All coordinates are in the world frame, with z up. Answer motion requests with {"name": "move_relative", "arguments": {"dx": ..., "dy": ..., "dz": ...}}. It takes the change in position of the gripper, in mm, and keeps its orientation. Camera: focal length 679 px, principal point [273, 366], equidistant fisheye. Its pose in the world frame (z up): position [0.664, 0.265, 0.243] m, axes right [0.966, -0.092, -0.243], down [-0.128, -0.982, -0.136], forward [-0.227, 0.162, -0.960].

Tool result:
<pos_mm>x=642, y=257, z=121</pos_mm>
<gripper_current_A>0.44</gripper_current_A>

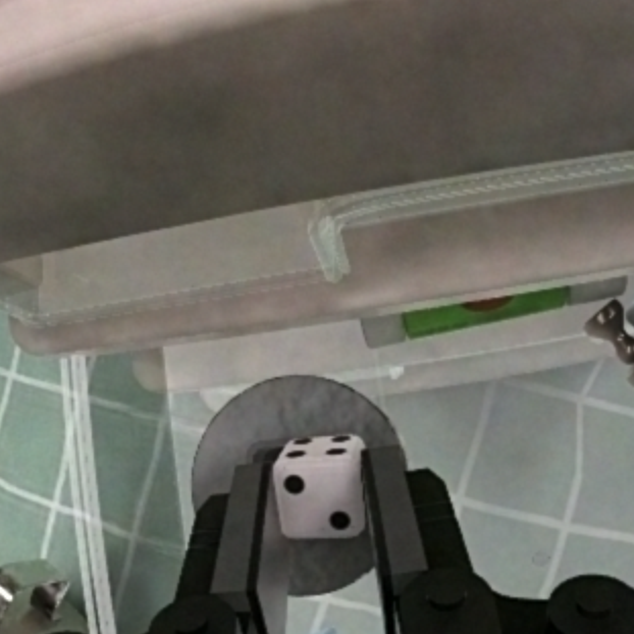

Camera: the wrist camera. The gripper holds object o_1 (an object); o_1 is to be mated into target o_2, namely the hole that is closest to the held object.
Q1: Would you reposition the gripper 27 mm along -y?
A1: {"name": "move_relative", "arguments": {"dx": 0, "dy": -27, "dz": 0}}
